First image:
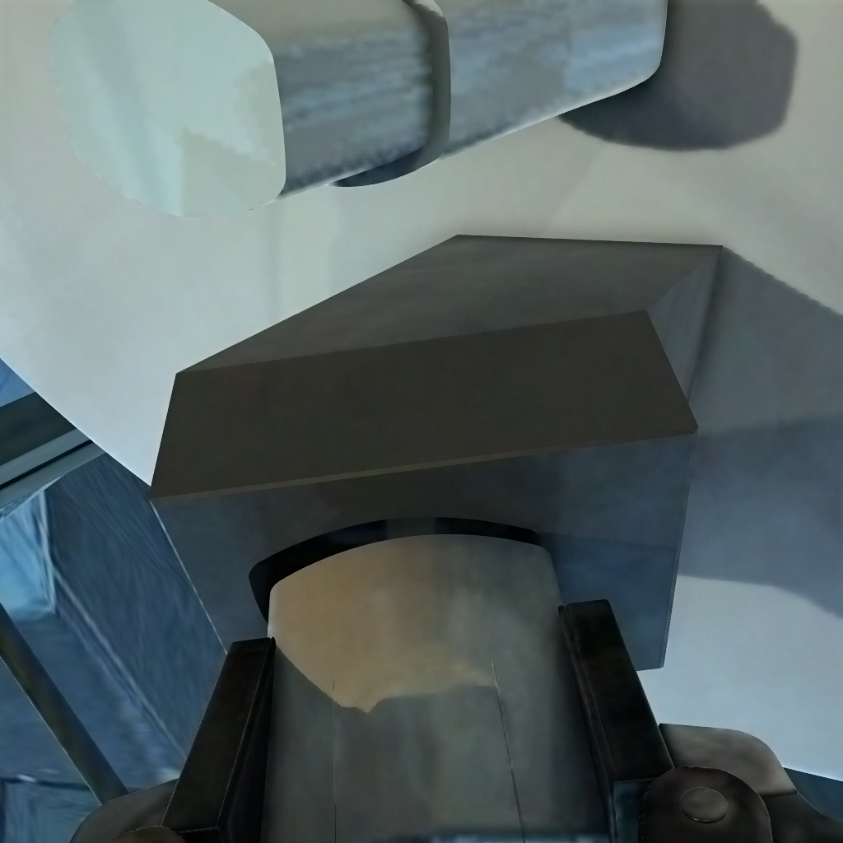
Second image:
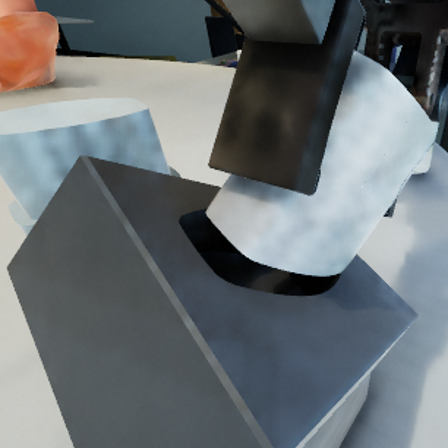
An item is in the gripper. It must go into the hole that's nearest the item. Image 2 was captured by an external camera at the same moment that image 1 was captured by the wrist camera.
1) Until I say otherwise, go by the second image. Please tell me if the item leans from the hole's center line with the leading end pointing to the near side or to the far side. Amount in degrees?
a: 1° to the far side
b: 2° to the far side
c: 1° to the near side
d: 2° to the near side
d
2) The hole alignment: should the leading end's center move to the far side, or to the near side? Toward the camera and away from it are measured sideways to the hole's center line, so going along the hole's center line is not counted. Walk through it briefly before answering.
The second image: leading end at [291, 240], hole at [278, 248]
The first image: leading end at [415, 600], hole at [400, 585]
Let g be the gap along the axis, d the offset away from the second image's camera, and s the offset to the right in the second image
s ≈ 1.2 mm
In the second image it looks 3.5 mm out along the axis: 0.91 g + 0.41 d = 3.5
In the first image it looks 2.1 mm across the axis (right is positive): 0.81 d + 0.58 s = 2.1
Solving: g = 3.1 mm, d = 1.7 mm
=> Near side
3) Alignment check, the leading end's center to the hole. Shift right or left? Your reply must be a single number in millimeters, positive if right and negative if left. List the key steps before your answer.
Leading end at [291, 240], hole at [278, 248]
Gap along the axis ≈ 3.0 mm
Pushed straight in, it lands at [284, 248]
Its miss has a component of 4.7 px right
Scale that way ≈ 3.81 px/mm
Offset = 4.7 / 3.81 = 1.2 mm
=> -1.2
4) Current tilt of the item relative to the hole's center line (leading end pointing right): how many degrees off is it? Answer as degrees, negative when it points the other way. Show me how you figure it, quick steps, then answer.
Leading end at [291, 240]
30 mm back along its center line: [354, 147]
If it were straight, that would be at [359, 151]
The difference has a component of 6.4 px left
At about 3.9 px/mm, that's 6.4 / 3.9 = 1.6 mm
Its tail end leans asin(1.6 / 30) = 3° that way, so its leading end points right
=> 3
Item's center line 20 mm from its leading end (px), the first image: [423, 710]
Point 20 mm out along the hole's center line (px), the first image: [407, 697]
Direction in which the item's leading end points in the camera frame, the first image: [-0.07, -0.63, 0.78]
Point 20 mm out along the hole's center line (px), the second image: [324, 188]
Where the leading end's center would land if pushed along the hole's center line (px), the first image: [413, 584]
